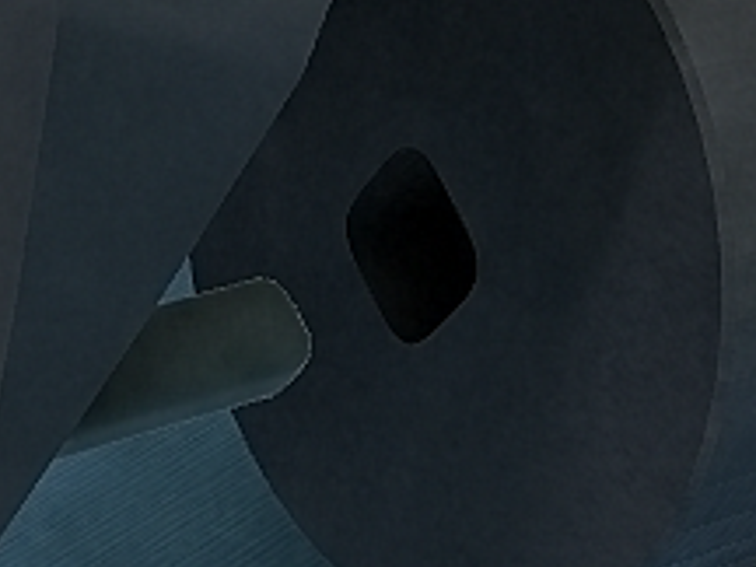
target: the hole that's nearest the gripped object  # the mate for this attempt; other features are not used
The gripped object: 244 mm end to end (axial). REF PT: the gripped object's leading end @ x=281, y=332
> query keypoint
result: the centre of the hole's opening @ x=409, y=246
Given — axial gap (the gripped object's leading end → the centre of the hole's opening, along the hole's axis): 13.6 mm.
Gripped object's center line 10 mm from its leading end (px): x=157, y=368
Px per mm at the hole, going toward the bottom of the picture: 14.3
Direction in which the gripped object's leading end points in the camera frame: [0.80, -0.25, 0.54]
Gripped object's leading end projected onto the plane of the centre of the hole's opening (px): x=438, y=298

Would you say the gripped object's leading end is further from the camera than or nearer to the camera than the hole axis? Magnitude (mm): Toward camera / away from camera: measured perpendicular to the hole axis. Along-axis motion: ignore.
Nearer, 2.1 mm

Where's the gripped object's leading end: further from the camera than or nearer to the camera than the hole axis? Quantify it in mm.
Nearer, 2.1 mm

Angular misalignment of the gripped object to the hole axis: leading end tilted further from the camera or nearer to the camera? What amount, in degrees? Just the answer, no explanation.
0°

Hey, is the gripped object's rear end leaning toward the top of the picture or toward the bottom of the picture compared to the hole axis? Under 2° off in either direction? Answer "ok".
Down
